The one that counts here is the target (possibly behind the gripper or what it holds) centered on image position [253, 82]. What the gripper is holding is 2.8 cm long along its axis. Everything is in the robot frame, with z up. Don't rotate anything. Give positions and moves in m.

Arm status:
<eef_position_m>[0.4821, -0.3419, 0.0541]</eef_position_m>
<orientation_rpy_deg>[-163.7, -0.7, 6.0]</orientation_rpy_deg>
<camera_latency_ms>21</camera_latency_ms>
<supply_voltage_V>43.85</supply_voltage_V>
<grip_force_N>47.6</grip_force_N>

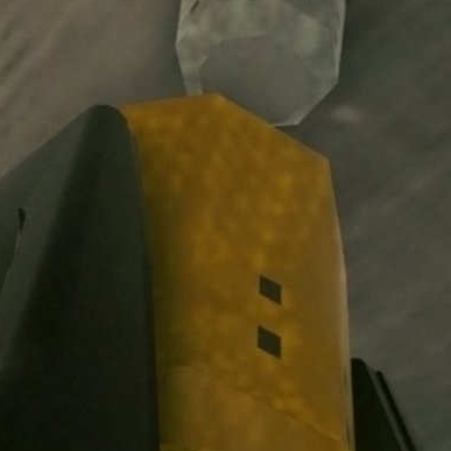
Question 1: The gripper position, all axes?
[0.4821, -0.3419, 0.0541]
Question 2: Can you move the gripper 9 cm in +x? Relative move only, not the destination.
[0.0900, 0.0000, 0.0000]
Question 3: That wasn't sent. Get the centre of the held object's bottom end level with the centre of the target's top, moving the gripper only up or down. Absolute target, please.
[0.4821, -0.3419, 0.0341]
